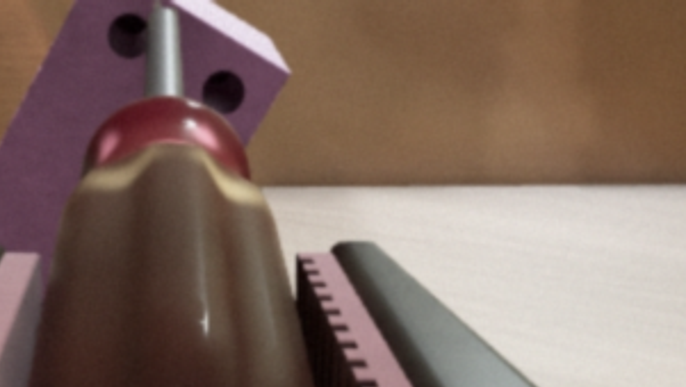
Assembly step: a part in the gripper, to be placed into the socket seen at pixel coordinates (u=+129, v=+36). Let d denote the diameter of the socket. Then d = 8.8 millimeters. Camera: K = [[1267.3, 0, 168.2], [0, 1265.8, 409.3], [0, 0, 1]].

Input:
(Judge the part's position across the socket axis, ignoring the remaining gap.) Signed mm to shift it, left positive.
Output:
7 mm
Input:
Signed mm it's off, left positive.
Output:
-7 mm
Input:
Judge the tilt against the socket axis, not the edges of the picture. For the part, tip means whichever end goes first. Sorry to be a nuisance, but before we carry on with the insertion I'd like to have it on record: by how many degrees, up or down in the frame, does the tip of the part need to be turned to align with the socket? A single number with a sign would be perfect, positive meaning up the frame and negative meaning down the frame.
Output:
-4°
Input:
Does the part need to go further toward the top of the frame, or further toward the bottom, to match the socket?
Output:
Further toward the bottom
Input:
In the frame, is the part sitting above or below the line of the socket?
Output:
Above
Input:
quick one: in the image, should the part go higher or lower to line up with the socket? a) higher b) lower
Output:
b
